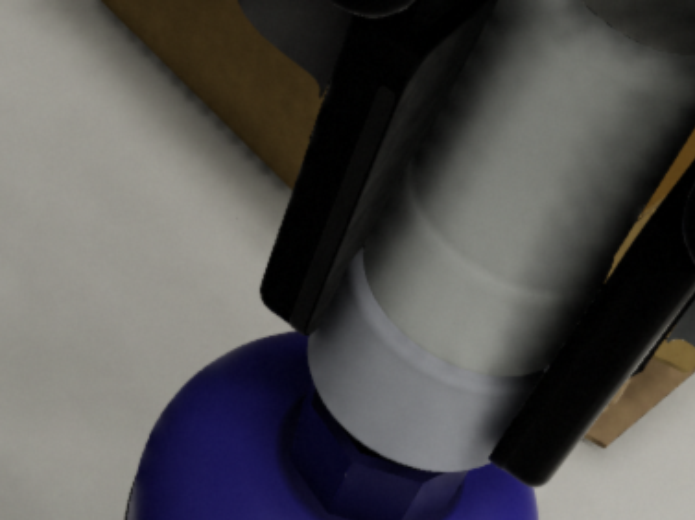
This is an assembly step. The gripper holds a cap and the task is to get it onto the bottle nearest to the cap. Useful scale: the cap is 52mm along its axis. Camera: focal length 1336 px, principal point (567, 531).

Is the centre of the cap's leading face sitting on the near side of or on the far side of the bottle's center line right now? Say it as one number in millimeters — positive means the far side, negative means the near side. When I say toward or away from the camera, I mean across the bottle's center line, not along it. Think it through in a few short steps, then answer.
Bottom at (418, 379), bottle at (401, 402)
Gap along the axis ≈ 1.2 mm
Pushed straight on, it lands at (415, 385)
Its miss has a component of 21.3 px to the far side
Scale that way ≈ 7.22 px/mm
Offset = 21.3 / 7.22 = 3.0 mm
Answer: 3.0

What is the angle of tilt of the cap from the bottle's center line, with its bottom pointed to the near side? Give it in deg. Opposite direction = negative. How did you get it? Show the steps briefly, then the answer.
Bottom at (418, 379)
30 mm back along its center line: (532, 179)
If it were straight, that would be at (514, 192)
The difference has a component of 20.5 px to the far side
At about 7.43 px/mm, that's 20.5 / 7.43 = 2.8 mm
Its upper end leans asin(2.8 / 30) = 5° that way, so its bottom points to the near side
Answer: 5

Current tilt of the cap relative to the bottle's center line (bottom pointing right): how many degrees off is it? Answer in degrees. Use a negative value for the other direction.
-2
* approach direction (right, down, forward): [-0.38, 0.47, 0.80]
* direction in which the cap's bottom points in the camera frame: [-0.43, 0.53, 0.73]
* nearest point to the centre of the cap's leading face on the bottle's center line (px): (405, 396)
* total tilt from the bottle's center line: 6°
